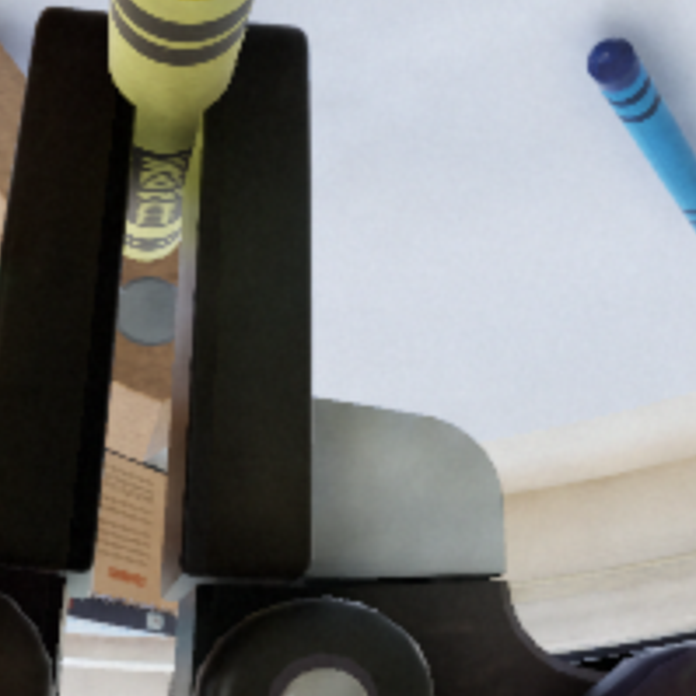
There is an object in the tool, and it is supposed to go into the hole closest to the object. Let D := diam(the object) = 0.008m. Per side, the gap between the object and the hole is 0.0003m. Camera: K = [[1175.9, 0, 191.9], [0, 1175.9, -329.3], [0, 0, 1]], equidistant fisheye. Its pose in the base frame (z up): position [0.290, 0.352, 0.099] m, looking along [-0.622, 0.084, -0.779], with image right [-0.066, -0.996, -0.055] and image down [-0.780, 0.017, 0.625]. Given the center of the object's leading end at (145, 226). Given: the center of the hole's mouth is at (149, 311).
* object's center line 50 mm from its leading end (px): (166, 91)
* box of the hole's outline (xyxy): [115, 280, 183, 341]
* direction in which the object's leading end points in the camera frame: [-0.07, 0.62, 0.78]
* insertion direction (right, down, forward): [-0.10, 0.77, 0.63]
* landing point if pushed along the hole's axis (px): (131, 309)
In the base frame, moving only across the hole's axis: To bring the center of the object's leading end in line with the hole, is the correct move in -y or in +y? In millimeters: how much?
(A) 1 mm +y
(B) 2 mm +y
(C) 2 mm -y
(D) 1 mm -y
C
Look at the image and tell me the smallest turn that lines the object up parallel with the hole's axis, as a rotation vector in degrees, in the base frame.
[2, 13, -1]
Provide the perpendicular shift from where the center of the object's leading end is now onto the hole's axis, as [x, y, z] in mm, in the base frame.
[-0.4, -2.4, 0.0]
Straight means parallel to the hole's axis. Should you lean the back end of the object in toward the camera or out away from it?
away
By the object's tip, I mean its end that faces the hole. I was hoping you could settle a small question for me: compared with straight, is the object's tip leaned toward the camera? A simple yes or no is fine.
No
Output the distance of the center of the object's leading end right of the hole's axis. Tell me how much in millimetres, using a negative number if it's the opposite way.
-2
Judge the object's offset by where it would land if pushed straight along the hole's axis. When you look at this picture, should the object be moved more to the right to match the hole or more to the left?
right
